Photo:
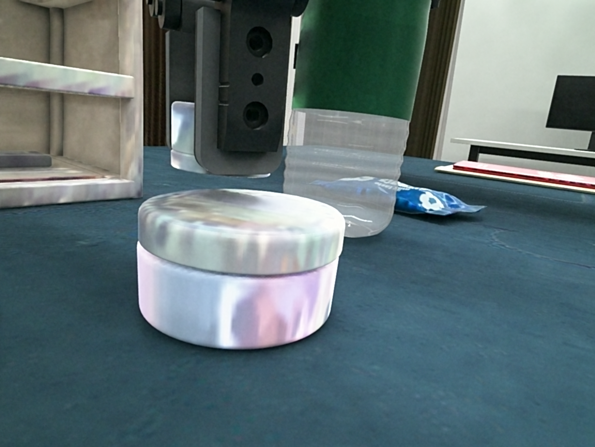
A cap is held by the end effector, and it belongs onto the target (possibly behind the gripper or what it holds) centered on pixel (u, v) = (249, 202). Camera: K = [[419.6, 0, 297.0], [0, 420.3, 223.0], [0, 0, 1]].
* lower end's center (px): (221, 171)
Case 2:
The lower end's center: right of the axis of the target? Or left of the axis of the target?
left
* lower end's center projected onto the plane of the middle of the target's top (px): (220, 196)
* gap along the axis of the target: 0.78 cm
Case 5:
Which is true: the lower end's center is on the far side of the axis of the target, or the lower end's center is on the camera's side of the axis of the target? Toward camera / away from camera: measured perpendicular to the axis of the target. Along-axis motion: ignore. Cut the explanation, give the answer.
far side
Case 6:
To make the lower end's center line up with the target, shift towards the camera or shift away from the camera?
towards
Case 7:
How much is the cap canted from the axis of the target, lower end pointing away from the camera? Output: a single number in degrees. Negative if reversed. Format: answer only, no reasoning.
0.4
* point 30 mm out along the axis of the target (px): (256, 97)
